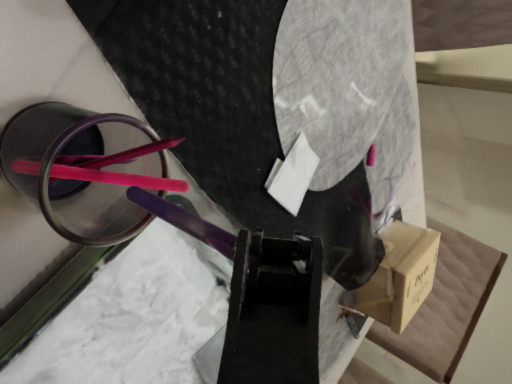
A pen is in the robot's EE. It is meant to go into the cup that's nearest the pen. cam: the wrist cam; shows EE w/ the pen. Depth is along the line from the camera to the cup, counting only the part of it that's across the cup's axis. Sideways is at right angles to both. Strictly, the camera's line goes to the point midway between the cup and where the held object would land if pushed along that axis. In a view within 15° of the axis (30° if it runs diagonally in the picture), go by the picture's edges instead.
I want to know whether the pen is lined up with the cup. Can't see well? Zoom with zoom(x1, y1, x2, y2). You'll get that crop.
zoom(0, 50, 240, 290)
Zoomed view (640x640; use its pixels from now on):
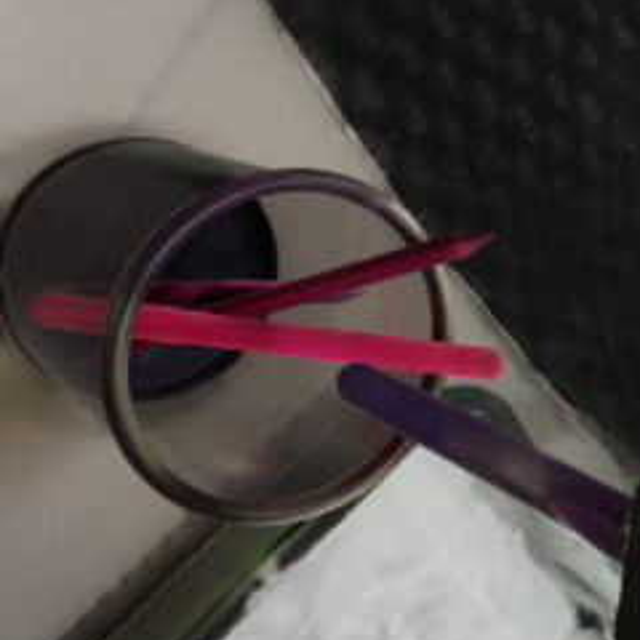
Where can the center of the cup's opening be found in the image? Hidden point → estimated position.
(304,355)
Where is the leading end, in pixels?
(350,379)
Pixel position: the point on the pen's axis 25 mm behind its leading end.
(406,409)
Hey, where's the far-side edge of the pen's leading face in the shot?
(366,387)
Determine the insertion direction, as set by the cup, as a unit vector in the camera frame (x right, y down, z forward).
[-0.73, -0.29, 0.62]
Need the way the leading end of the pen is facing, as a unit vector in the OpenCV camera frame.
[-0.72, -0.28, 0.63]
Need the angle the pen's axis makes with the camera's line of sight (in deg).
35.1 deg
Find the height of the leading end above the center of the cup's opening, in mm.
10.7 mm
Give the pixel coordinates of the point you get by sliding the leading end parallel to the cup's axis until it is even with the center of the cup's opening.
(328,367)
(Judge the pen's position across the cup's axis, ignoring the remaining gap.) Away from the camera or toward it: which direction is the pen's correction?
Toward the camera.
